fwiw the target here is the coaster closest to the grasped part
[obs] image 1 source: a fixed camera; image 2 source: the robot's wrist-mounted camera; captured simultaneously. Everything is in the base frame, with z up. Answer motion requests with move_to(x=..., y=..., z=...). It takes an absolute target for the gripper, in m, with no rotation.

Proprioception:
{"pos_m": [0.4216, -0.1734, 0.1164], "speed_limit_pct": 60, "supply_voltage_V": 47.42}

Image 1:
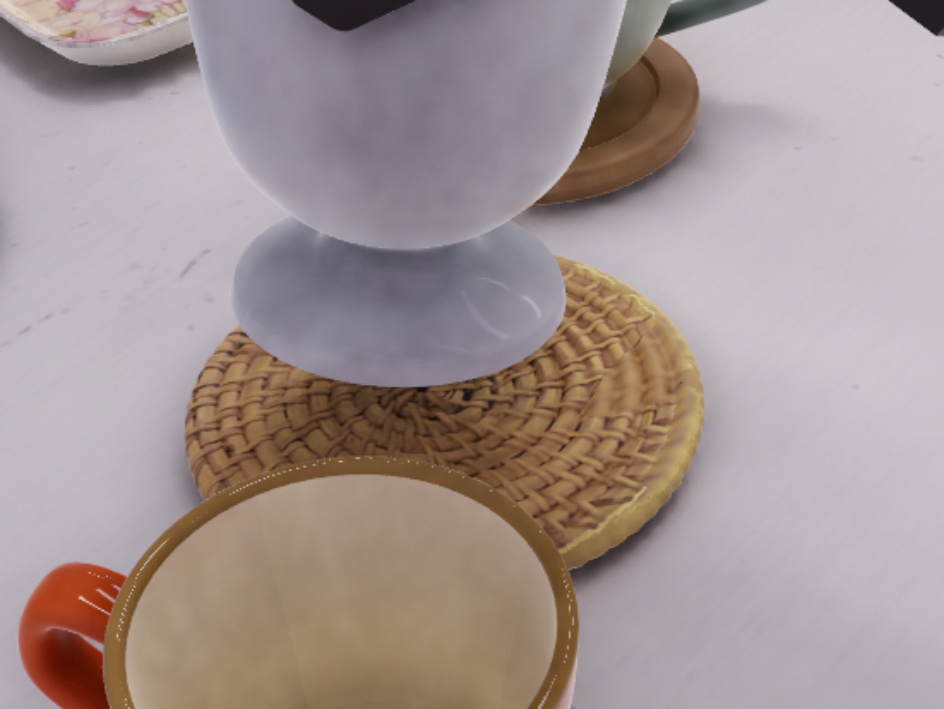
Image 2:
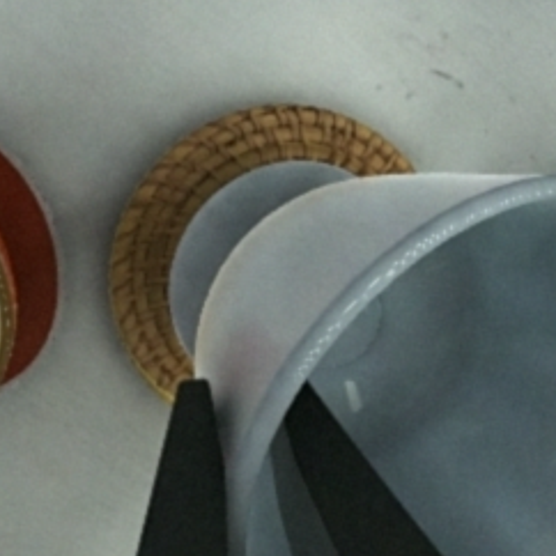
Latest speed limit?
60%

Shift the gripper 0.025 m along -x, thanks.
move_to(x=0.3966, y=-0.1734, z=0.1164)
